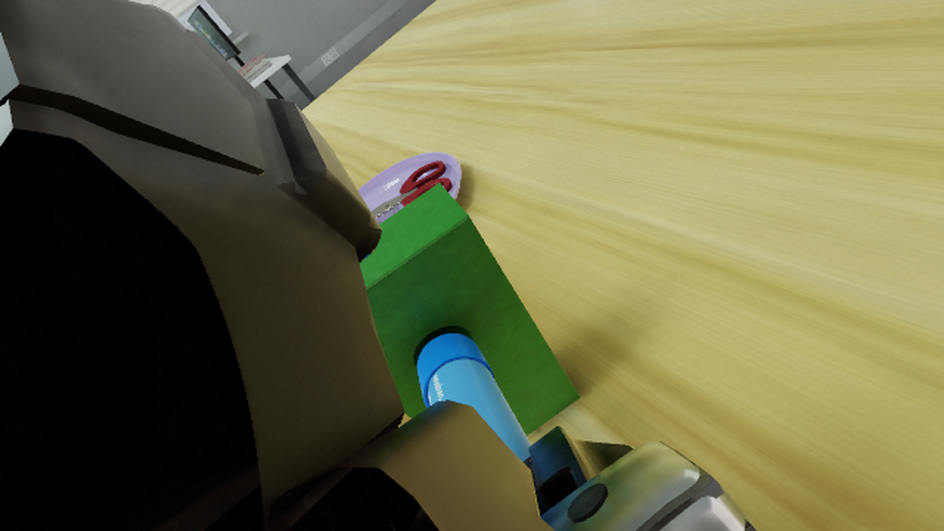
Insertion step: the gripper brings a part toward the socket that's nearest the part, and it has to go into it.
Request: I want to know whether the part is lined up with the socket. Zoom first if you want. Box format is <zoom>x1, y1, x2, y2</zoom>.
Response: <zoom>370, 290, 560, 480</zoom>
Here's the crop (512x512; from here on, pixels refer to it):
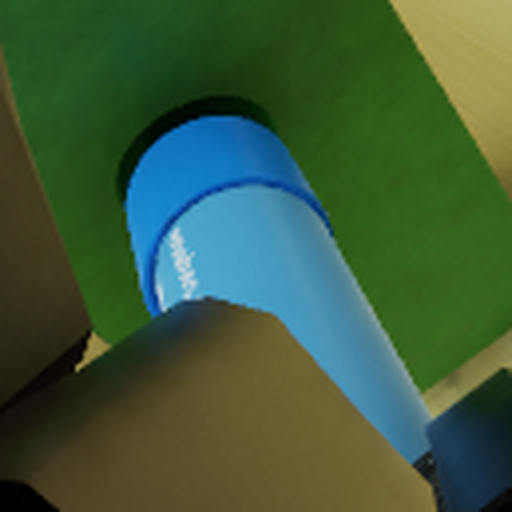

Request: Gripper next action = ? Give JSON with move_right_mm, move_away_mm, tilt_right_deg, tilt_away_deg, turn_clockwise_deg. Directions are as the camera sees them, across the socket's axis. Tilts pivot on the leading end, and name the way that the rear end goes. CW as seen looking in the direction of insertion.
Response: {"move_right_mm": 0.2, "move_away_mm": 5.8, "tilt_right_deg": 2, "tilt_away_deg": 18, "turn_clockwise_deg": 0}
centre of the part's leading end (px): [212, 195]
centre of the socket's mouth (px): [199, 165]
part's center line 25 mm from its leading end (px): [248, 285]
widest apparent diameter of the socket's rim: 175 px
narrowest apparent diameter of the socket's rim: 118 px
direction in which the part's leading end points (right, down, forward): [-0.24, -0.25, 0.94]
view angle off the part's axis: 30°
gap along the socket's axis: 12.2 mm
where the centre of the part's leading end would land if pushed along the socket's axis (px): [187, 142]
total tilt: 19°
